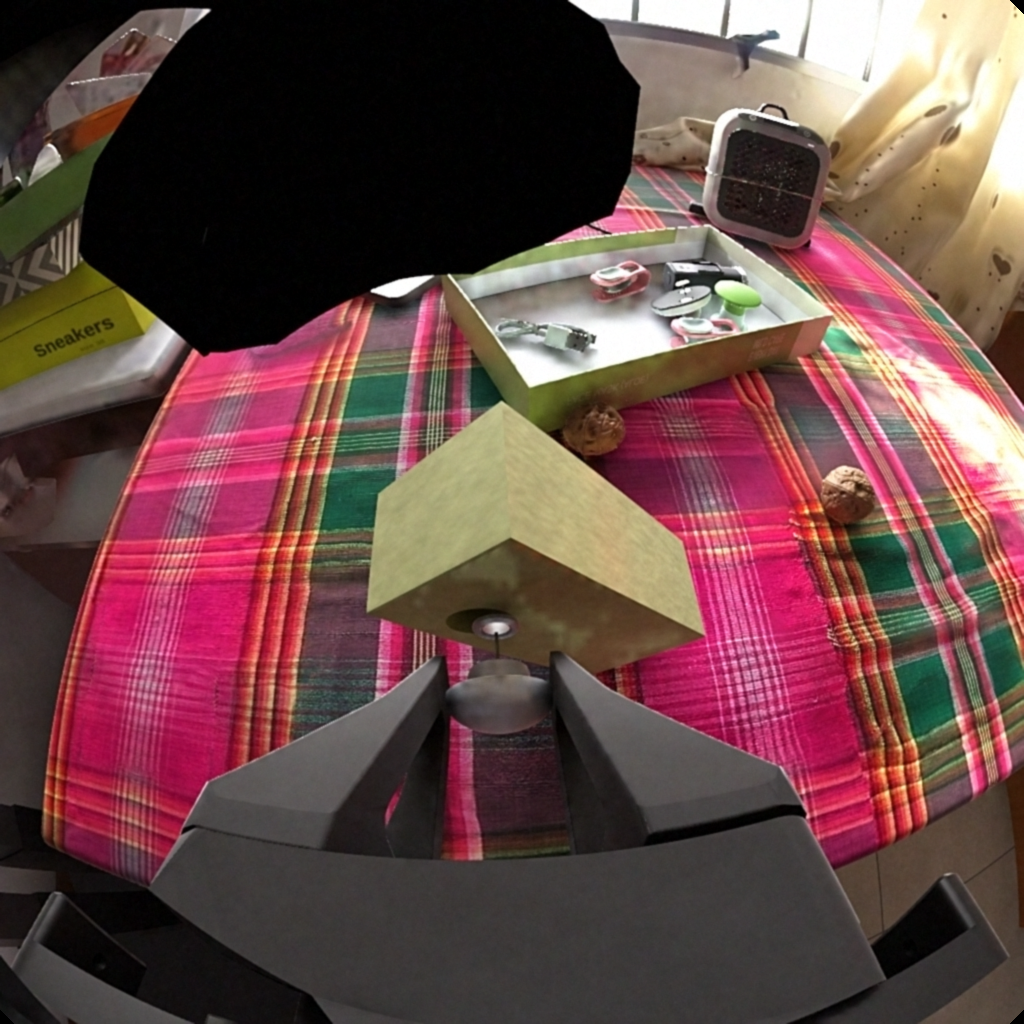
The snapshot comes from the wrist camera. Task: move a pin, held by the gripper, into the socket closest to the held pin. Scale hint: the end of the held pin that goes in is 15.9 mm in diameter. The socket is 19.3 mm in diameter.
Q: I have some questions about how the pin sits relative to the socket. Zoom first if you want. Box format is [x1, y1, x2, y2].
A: [360, 540, 620, 800]
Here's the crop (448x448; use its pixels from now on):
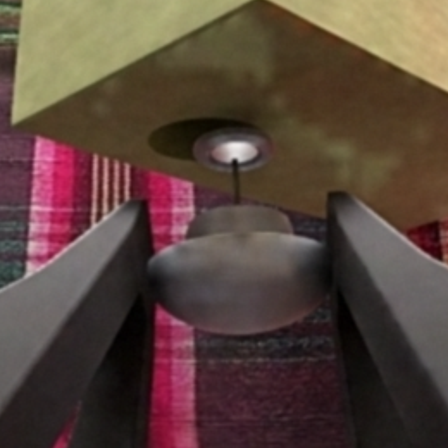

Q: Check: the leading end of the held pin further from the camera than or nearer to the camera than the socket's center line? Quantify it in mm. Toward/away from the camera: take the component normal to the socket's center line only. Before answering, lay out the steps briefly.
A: Leading end at (233, 139), socket at (206, 141)
Gap along the axis ≈ 2.6 mm
Pushed straight in, it lands at (233, 124)
Its miss has a component of 15.4 px nearer to the camera
Scale that way ≈ 2.35 px/mm
Offset = 15.4 / 2.35 = 6.6 mm
So: nearer, 6.6 mm

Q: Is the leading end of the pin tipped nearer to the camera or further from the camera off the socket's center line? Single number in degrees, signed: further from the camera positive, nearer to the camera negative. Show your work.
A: If it were straight, the pin would be seen about 68° from end-on
It's seen about 64° from end-on
Its back end leans 68 - 64 = 4° nearer to the camera, so its leading end points further from the camera
So: +4

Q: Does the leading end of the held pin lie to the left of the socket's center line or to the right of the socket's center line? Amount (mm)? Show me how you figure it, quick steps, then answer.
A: Leading end at (233, 139), socket at (206, 141)
Gap along the axis ≈ 2.6 mm
Pushed straight in, it lands at (233, 124)
Its miss has a component of 26.9 px to the right
Scale that way ≈ 6.27 px/mm
Offset = 26.9 / 6.27 = 4.3 mm
So: right, 4.3 mm

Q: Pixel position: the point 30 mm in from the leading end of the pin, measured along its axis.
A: (244, 328)

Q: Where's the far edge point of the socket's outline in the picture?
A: (208, 161)

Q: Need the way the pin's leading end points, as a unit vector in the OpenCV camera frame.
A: [-0.06, -0.78, 0.63]

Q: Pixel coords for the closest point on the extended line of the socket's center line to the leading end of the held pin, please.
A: (207, 155)

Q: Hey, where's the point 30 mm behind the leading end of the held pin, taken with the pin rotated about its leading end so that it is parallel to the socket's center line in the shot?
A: (243, 331)
